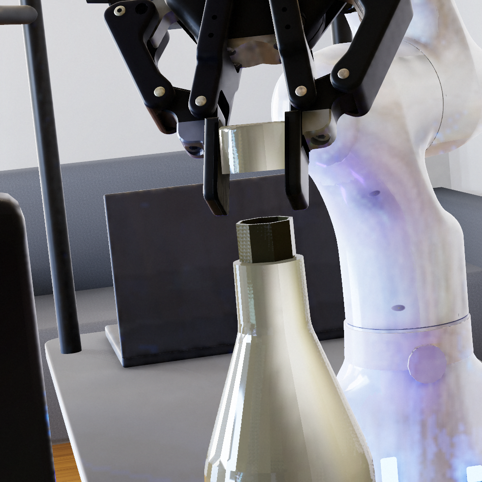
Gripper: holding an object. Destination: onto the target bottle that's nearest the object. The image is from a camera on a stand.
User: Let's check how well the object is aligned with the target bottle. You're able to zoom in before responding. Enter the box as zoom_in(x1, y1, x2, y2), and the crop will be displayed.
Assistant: zoom_in(190, 110, 340, 260)
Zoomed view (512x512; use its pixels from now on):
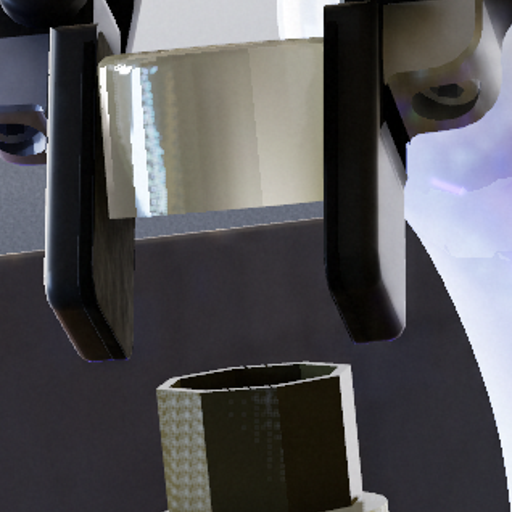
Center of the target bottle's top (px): (253, 376)
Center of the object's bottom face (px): (230, 207)
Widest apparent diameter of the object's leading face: 248 px
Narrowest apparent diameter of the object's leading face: 4 px
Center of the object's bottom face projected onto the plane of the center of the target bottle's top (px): (248, 389)
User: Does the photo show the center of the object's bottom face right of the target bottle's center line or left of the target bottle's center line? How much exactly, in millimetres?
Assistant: 1 mm left
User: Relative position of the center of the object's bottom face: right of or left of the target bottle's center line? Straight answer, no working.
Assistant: Left
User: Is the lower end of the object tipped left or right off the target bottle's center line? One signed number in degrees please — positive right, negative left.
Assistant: -0.5
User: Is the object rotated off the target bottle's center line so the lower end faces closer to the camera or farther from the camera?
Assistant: Closer
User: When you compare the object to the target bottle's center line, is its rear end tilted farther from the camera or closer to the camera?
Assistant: Farther
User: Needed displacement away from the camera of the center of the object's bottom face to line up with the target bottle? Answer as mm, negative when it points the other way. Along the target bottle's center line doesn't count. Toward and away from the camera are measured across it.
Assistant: 12
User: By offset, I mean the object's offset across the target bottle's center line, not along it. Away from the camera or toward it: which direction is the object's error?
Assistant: Toward the camera.
